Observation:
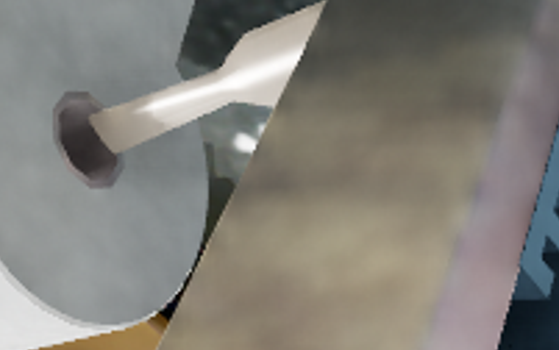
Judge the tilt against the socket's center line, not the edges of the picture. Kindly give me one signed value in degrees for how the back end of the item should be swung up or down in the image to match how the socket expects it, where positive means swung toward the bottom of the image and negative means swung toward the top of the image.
+2°
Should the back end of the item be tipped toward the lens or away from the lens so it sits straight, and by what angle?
Toward the lens, 6°
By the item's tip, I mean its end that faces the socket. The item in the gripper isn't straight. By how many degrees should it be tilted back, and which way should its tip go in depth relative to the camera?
6°, tip away from the camera
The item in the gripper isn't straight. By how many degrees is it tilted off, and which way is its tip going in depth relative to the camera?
6°, tip toward the camera
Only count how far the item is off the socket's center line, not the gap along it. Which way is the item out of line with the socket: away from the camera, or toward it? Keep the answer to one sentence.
It is out of line toward the camera.
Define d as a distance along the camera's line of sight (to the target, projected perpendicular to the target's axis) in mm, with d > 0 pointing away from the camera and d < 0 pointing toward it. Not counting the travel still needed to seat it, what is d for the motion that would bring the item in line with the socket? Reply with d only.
1.5
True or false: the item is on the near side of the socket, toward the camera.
True
